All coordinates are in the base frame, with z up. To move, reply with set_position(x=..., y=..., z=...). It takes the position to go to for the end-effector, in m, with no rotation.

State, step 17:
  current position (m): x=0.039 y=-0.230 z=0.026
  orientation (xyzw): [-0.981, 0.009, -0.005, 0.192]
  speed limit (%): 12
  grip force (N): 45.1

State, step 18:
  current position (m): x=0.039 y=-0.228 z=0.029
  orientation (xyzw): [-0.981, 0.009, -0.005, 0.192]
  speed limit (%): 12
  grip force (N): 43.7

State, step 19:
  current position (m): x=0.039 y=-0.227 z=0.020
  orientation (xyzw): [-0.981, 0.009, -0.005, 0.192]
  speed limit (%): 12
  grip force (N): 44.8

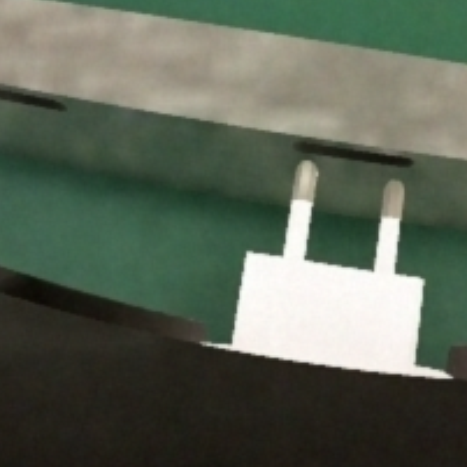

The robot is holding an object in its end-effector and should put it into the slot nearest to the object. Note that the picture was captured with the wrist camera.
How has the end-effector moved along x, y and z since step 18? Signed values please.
x=0.000 y=0.001 z=-0.009
